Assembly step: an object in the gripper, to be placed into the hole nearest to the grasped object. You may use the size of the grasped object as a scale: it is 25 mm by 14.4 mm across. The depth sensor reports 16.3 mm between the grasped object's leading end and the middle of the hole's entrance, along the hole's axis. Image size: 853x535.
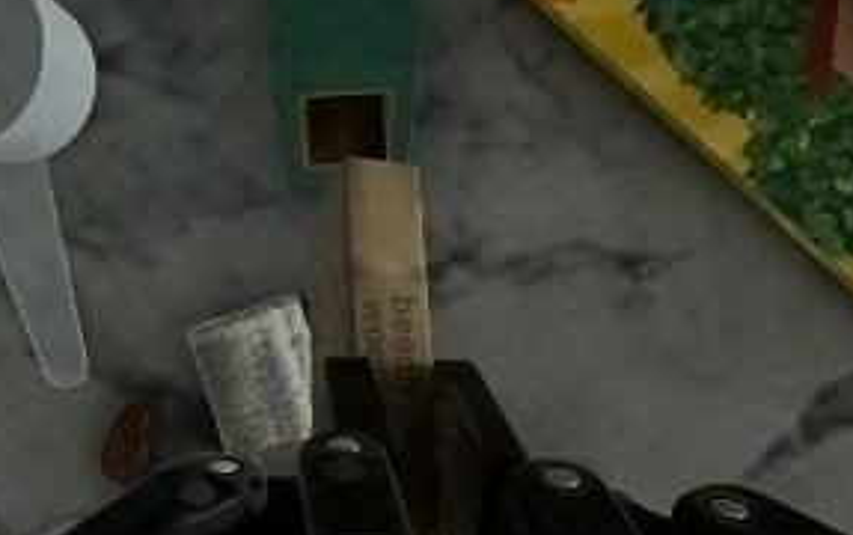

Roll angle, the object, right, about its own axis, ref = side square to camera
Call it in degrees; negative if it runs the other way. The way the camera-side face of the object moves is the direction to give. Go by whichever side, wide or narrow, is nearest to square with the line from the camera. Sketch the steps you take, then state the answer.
Across its leading end, its midline runs from (324, 188) to (394, 197)
Square to the camera, that would run from (323, 195) to (397, 190)
So it's rolled about 20° right
So: 20
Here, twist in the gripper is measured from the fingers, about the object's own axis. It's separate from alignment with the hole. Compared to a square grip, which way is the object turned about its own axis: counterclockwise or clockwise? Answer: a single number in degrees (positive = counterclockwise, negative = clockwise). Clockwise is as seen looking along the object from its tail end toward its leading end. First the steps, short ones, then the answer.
Across its leading end, its midline runs from (324, 188) to (394, 197)
Square in the fingers, that would run from (323, 192) to (396, 194)
So it's rolled about 10° clockwise
So: -10
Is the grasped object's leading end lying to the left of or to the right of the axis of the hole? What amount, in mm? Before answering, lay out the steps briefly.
Leading end at (359, 193), hole at (345, 131)
Gap along the axis ≈ 16.3 mm
Pushed straight in, it lands at (356, 120)
Its miss has a component of 11.4 px right
Scale that way ≈ 4.95 px/mm
Offset = 11.4 / 4.95 = 2.3 mm
So: Right, 2.3 mm
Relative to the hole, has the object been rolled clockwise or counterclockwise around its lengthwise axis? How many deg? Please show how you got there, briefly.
Across its leading end, its midline runs from (324, 188) to (394, 197)
Matched to the hole, that would run from (323, 195) to (397, 191)
So it's rolled about 19° clockwise
So: Clockwise, 19 deg
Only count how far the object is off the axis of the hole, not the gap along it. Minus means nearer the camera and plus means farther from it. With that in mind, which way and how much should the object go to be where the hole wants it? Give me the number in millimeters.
+4.1 mm
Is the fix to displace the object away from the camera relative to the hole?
Yes
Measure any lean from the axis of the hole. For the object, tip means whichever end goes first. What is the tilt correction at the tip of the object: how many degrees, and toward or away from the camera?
5° toward the camera
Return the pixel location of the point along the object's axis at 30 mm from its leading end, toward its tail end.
(366, 333)
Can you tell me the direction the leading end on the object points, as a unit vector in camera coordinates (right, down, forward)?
[0.02, -0.91, 0.42]
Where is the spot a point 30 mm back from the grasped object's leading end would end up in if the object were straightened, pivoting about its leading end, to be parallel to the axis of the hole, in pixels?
(366, 338)
